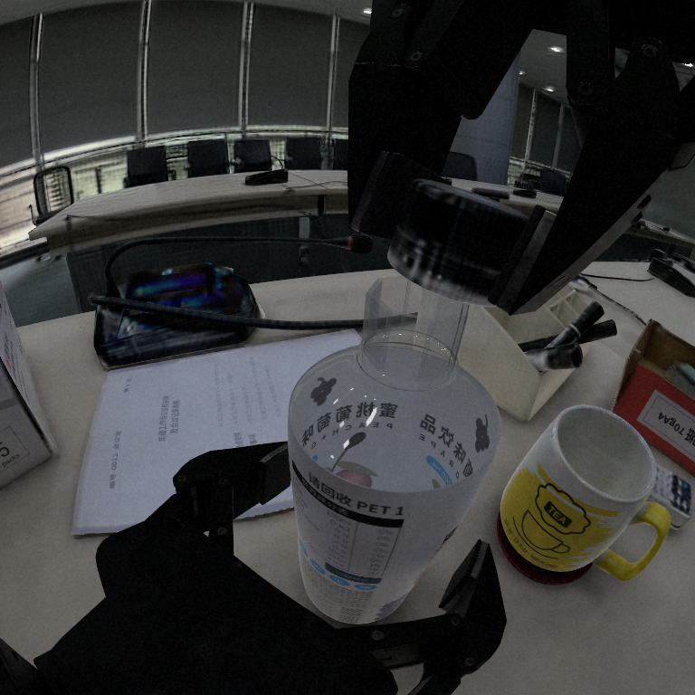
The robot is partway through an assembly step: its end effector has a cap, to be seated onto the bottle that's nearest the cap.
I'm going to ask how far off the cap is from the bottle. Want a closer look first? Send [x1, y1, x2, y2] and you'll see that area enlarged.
[290, 130, 560, 400]
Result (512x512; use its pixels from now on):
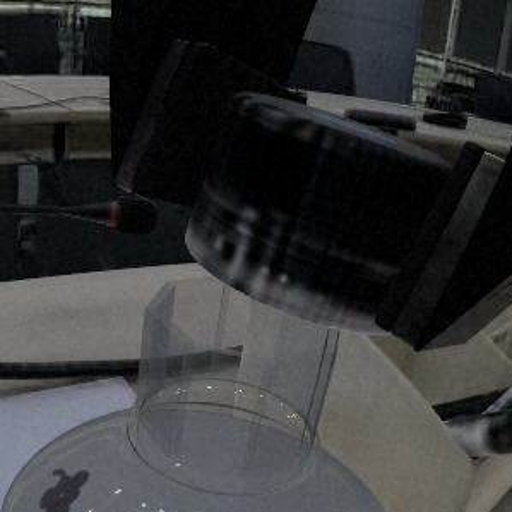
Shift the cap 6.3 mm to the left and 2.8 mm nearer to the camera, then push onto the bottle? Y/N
No. Tilt the cap's upper end 8 deg to the left, pivoting on its leading end. Then make that move, and push it straight on.
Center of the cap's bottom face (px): (303, 275)
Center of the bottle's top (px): (246, 313)
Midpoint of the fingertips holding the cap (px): (299, 262)
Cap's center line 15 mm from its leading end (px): (340, 166)
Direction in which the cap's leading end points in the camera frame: [-0.21, 0.81, 0.55]
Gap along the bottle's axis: 5.7 mm
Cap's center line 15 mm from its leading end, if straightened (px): (323, 162)
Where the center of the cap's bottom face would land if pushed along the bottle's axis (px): (295, 314)
